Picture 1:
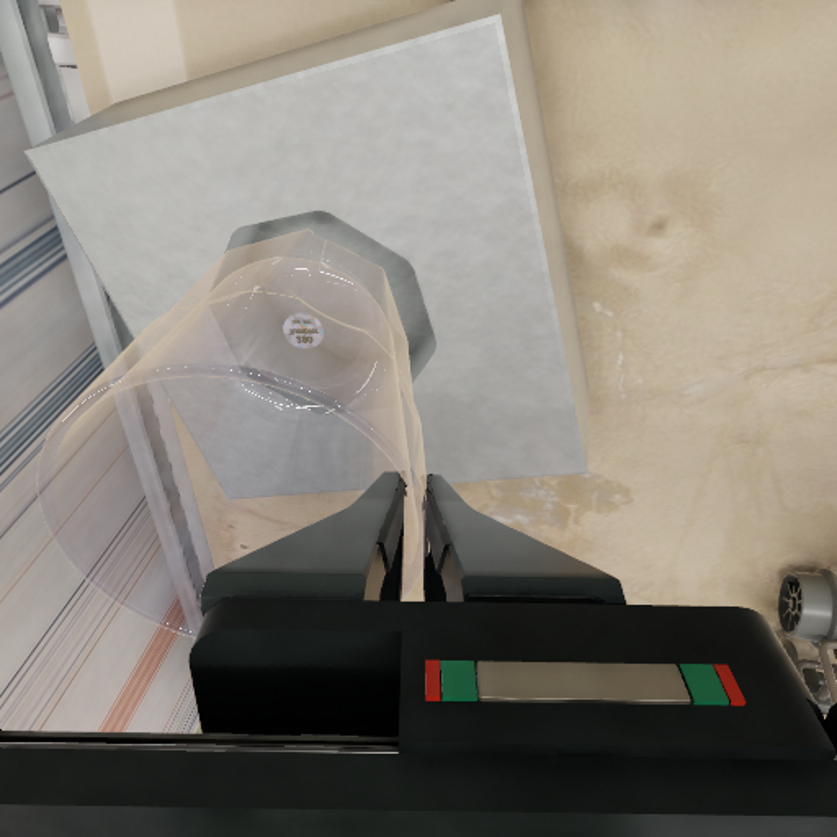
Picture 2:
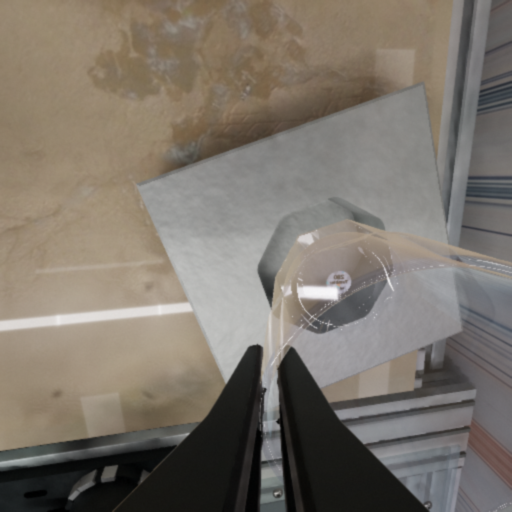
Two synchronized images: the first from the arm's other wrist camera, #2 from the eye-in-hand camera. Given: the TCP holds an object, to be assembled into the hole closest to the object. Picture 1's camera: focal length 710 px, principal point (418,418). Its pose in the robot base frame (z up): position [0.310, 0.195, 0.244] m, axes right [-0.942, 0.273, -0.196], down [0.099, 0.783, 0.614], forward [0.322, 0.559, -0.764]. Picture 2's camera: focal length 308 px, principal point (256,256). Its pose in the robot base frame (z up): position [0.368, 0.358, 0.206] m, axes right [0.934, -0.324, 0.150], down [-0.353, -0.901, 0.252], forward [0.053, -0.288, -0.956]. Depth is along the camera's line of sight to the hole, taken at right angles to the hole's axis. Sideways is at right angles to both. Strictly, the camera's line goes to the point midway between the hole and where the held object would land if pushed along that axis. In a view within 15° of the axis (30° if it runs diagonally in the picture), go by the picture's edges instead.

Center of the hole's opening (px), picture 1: (320,323)
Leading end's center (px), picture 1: (305,326)
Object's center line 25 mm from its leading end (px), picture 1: (290,368)
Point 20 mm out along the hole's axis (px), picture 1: (300,357)
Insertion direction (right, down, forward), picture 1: [0.20, -0.61, 0.76]
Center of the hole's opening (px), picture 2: (327,269)
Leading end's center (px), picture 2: (337,280)
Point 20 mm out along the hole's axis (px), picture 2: (343,281)
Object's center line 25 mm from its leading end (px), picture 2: (351,301)
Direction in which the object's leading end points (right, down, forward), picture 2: [0.01, -0.30, 0.95]
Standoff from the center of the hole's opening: 0.0082 m
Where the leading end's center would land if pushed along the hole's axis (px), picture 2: (331,275)
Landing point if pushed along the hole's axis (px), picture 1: (313,313)
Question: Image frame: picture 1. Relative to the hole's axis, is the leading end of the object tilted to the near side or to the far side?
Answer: Far side
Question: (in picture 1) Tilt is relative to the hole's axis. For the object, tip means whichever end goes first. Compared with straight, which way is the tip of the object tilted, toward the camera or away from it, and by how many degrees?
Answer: Away from the camera, 7°
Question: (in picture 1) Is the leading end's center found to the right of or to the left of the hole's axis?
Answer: Left
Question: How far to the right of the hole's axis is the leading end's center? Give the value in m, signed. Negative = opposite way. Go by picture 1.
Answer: -0.0037
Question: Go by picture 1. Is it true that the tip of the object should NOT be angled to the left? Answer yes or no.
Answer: yes
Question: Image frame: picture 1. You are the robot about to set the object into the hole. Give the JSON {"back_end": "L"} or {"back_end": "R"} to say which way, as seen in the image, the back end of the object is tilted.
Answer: {"back_end": "R"}
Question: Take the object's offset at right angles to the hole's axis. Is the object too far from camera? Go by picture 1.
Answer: No
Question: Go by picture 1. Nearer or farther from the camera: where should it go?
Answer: farther
